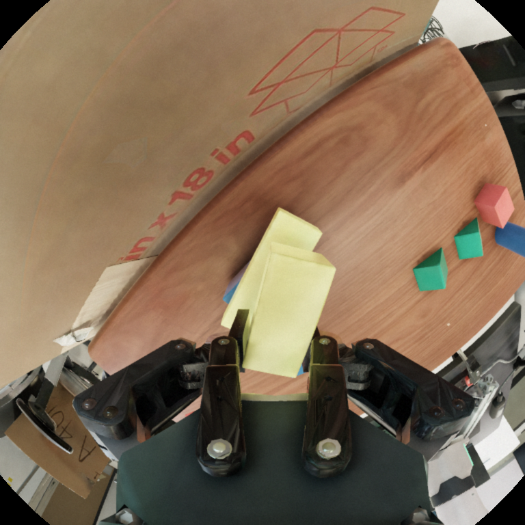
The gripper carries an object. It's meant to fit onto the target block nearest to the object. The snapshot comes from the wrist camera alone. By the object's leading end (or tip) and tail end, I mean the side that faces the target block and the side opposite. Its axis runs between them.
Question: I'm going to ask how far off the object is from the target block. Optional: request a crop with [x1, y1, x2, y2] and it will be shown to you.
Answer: [180, 160, 400, 380]
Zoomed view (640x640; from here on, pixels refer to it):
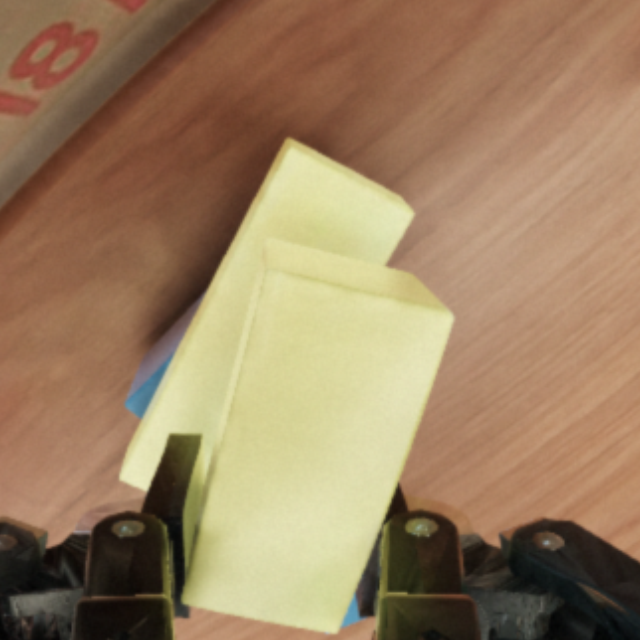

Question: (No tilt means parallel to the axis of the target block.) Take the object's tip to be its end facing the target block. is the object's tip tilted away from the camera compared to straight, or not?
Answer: yes

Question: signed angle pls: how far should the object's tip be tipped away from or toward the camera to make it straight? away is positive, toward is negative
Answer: -8°

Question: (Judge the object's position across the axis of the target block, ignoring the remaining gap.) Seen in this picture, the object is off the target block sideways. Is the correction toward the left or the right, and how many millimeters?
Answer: Toward the left, 9.2 mm

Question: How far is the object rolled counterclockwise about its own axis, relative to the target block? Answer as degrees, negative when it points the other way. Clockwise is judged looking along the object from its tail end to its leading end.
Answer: 13

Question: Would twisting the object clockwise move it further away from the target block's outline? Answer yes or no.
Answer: No

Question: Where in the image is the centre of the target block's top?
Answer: (253, 361)

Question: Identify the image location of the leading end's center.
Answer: (299, 405)

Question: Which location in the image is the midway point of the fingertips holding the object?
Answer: (275, 473)

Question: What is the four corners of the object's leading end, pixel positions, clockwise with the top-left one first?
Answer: (266, 236), (415, 273), (326, 545), (195, 517)

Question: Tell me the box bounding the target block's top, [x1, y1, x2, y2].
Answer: [116, 144, 419, 526]

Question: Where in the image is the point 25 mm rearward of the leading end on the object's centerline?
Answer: (305, 465)

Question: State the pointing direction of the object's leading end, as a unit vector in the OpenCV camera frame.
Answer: [0.04, -0.23, 0.97]

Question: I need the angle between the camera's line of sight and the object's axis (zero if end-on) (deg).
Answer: 23°

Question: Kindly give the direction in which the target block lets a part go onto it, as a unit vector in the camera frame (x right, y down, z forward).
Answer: [0.04, -0.36, 0.93]

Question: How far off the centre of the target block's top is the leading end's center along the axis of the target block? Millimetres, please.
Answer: 20.1 mm

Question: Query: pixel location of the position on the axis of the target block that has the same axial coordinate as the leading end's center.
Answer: (251, 408)

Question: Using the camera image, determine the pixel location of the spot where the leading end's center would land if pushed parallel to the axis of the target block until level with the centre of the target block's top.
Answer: (295, 358)
